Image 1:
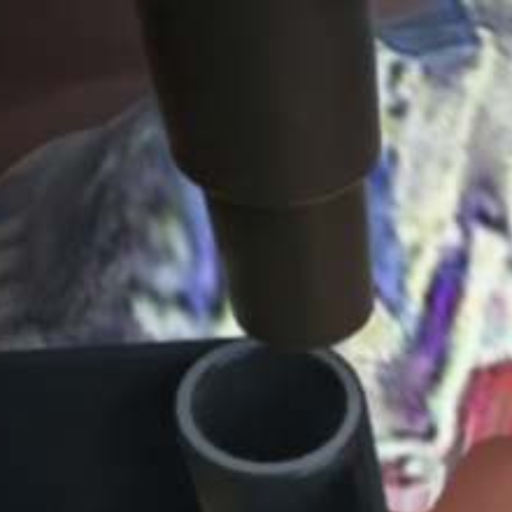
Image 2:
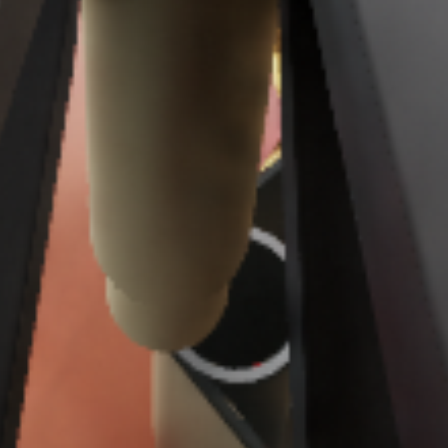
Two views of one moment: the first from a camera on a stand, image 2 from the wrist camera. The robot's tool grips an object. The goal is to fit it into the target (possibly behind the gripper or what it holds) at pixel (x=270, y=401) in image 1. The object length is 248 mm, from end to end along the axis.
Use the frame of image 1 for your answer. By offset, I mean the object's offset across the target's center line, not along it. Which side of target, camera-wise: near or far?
Far.

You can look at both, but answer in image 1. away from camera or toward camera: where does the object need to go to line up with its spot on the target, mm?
toward camera, 7.0 mm

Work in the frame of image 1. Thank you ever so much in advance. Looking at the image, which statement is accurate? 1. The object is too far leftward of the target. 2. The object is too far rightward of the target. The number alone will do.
2

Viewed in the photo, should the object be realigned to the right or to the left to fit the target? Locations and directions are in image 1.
Left

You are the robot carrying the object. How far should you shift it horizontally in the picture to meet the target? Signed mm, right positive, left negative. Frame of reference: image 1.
-4.0 mm

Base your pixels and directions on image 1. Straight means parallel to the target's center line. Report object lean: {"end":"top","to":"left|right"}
{"end":"top","to":"left"}

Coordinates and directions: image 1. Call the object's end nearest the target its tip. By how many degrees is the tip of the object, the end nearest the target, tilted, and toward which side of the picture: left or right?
4° to the right

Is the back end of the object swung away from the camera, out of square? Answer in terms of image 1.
Yes

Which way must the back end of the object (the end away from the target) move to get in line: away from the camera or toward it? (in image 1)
Toward it

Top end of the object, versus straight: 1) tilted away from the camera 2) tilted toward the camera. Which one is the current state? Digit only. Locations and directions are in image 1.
1
